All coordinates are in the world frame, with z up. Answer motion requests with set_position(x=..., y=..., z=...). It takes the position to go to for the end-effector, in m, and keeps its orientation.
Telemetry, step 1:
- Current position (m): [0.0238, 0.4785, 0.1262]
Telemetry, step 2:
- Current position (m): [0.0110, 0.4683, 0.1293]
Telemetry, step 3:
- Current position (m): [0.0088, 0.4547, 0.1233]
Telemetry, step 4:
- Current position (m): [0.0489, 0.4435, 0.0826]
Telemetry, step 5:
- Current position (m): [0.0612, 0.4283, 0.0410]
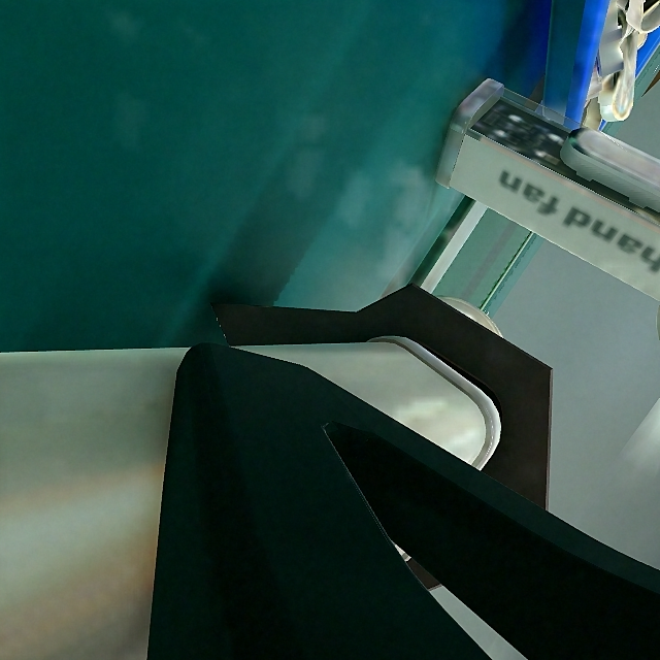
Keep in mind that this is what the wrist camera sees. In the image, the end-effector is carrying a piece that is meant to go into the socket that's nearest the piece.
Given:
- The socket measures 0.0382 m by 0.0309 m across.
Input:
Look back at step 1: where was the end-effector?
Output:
[0.0238, 0.4785, 0.1262]
